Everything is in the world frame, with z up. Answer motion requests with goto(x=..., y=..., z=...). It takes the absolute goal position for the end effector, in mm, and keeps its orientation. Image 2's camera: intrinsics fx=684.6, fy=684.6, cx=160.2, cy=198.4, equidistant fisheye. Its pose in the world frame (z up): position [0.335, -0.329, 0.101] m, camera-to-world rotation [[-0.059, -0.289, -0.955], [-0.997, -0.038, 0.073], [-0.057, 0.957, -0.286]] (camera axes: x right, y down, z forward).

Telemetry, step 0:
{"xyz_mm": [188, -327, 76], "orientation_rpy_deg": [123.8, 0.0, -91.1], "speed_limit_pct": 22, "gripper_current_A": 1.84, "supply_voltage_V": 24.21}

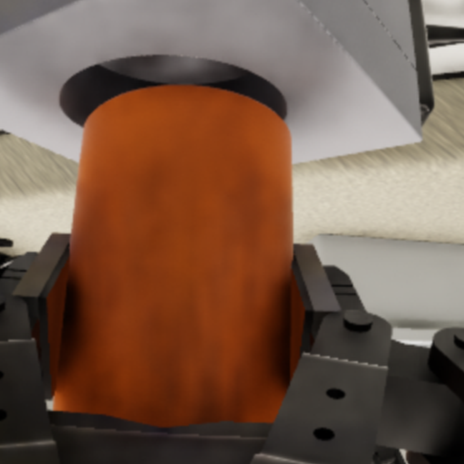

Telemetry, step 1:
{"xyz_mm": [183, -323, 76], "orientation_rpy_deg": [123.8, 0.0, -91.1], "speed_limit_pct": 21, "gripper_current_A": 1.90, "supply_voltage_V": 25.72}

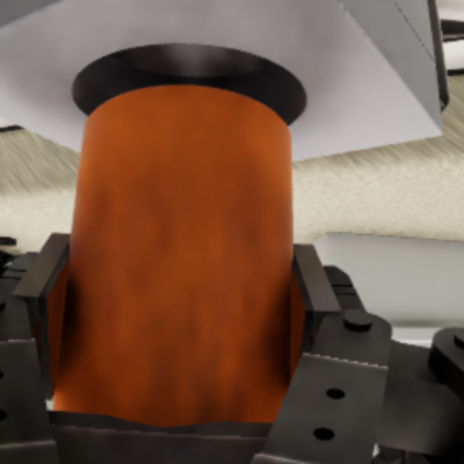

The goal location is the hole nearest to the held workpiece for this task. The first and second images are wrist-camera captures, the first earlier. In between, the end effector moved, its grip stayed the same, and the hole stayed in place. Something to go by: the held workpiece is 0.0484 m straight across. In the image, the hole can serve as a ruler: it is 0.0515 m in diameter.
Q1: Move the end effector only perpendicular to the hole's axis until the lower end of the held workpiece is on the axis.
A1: goto(x=191, y=-323, z=76)
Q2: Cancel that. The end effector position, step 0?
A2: [188, -327, 76]
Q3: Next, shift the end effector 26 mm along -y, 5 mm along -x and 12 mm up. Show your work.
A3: Now at [183, -323, 76]
Move by [-5, -26, 12]
x: 183 - 5 = 178
y: -323 - 26 = -349
z: 76 + 12 = 88
Final answer: goto(x=178, y=-349, z=88)
